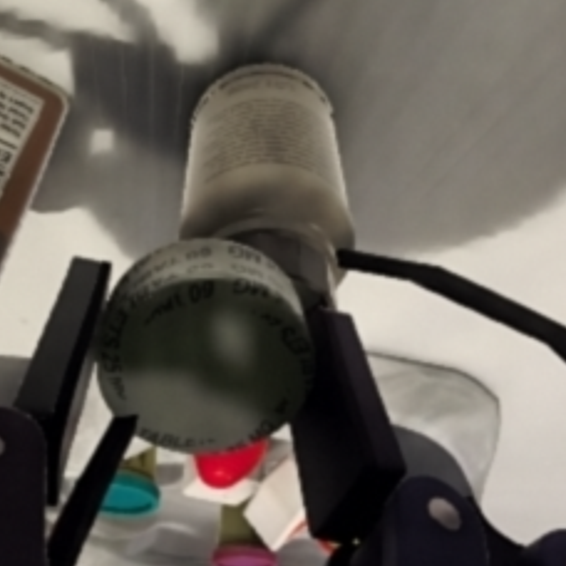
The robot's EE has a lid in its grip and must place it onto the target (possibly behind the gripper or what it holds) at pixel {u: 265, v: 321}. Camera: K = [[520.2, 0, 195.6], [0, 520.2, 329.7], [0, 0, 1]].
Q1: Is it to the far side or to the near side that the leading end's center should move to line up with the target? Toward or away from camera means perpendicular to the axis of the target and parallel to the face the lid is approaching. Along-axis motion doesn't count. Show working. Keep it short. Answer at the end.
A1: Leading end at (203,332), target at (265,321)
Gap along the axis ≈ 15.6 mm
Pushed straight on, it lands at (206,275)
Its miss has a component of 44.6 px to the near side
Scale that way ≈ 2.91 px/mm
Offset = 44.6 / 2.91 = 15.3 mm
=> Far side
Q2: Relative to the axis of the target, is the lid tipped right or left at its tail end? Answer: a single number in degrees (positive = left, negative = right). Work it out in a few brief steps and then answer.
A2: Leading end at (203,332)
10 mm back along its center line: (205,360)
If it were straight, that would be at (200,374)
The difference has a component of 5.5 px right
At about 5.4 px/mm, that's 5.5 / 5.4 = 1.0 mm
Its tail end leans asin(1.0 / 10) = 6° that way, so its leading end points left
=> -6
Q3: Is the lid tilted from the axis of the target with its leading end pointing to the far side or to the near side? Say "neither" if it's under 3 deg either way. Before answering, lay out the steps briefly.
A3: If it were straight, the lid would be seen about 52° from end-on
It's seen about 32° from end-on
Its tail end leans 52 - 32 = 20° to the near side, so its leading end points to the far side
=> Far side
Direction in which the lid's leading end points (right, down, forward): [-0.03, -0.52, 0.85]
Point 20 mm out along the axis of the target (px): (267,393)
